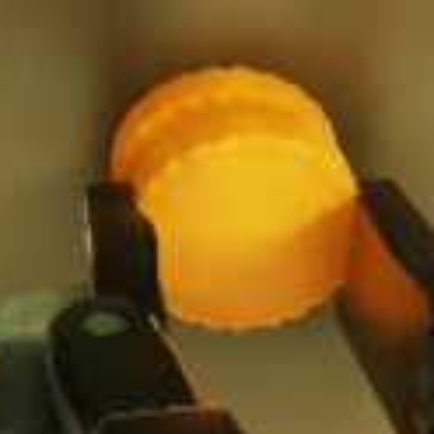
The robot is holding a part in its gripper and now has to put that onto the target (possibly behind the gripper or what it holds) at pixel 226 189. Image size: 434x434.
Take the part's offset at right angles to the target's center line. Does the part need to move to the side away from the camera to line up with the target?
No
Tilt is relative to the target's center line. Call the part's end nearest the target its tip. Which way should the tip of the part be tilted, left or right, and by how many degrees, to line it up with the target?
Right, 4 degrees
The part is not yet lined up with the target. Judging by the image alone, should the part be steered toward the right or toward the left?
Toward the left
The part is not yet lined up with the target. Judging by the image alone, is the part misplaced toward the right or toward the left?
Toward the right
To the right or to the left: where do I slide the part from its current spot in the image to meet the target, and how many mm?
To the left, 1.3 mm
